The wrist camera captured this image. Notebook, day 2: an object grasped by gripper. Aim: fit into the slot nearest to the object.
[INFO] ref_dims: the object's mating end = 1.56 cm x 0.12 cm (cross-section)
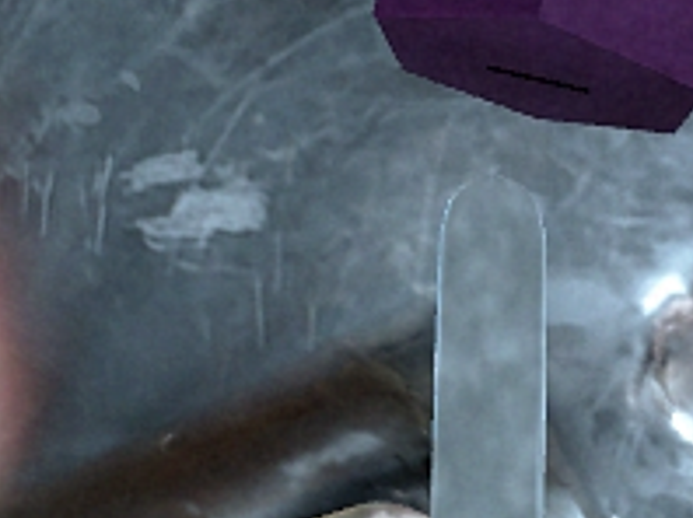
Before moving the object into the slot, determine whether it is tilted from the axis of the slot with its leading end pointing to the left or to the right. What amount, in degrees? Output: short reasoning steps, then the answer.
Leading end at [493, 176]
50 mm back along its center line: [487, 513]
If it were straight, that would be at [411, 493]
The difference has a component of 74.9 px to the right
At about 6.88 px/mm, that's 74.9 / 6.88 = 10.9 mm
Its rear end leans asin(10.9 / 50) = 13° that way, so its leading end points to the left
So: left, 13 degrees

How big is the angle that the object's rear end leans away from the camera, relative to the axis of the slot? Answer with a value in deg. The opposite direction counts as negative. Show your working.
If it were straight, the object would be seen about 82° from end-on
It's seen about 67° from end-on
Its rear end leans 82 - 67 = 15° nearer to the camera, so its leading end points further from the camera
So: -15

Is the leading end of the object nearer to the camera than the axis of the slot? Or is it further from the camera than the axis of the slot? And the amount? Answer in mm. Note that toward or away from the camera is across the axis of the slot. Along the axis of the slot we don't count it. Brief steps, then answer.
Leading end at [493, 176], slot at [537, 79]
Gap along the axis ≈ 17.2 mm
Pushed straight in, it lands at [520, 70]
Its miss has a component of 4.2 px nearer to the camera
Scale that way ≈ 1.69 px/mm
Offset = 4.2 / 1.69 = 2.5 mm
So: nearer, 2.5 mm
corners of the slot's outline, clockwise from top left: [484, 64], [591, 89], [589, 94], [485, 69]
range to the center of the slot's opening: 13.6 cm
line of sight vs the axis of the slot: 75 degrees
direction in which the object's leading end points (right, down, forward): [0.03, -0.95, 0.31]
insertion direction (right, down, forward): [0.25, -0.97, 0.06]
